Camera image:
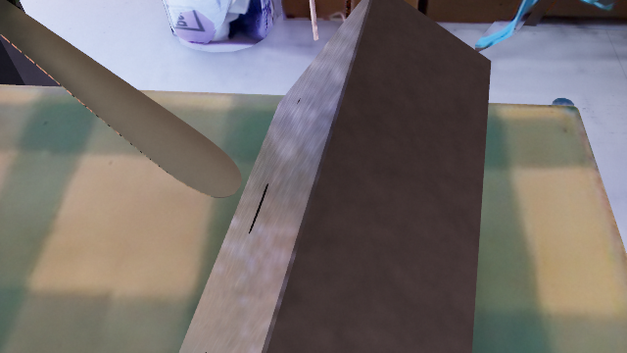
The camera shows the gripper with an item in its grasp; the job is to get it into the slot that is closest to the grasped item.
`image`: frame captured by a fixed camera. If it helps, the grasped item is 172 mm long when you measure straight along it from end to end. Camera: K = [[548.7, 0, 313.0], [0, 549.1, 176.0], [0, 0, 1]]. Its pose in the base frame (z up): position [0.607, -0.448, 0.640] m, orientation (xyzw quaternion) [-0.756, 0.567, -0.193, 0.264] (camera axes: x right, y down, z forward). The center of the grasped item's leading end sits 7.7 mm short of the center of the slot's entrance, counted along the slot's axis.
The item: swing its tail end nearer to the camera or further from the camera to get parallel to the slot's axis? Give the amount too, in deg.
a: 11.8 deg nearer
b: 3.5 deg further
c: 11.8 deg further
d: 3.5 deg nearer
a
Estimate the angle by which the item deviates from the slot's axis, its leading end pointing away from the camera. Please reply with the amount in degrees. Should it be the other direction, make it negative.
-11.8
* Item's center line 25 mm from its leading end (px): (156, 132)
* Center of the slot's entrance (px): (259, 207)
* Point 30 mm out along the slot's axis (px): (154, 152)
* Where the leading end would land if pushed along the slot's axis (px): (263, 203)
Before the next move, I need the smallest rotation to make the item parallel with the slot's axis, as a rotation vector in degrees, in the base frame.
[6, -6, 11]
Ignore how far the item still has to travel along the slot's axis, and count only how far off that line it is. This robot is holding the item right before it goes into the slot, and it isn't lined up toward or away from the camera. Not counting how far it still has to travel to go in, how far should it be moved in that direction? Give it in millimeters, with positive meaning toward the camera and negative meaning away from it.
-2.3 mm
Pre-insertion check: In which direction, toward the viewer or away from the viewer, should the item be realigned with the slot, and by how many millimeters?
Away from the viewer, 2.3 mm
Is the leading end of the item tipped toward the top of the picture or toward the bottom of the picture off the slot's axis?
Down
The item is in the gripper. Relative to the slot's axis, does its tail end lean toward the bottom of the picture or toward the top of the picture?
Up
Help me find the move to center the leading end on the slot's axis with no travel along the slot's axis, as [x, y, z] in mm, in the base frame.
[0.0, 1.3, -2.3]
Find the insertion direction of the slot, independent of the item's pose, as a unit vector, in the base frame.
[0.04, -0.86, -0.50]
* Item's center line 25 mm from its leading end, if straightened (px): (147, 142)
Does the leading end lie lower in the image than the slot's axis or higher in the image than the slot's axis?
Higher
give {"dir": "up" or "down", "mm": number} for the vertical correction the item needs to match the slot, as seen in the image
{"dir": "down", "mm": 1.3}
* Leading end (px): (237, 189)
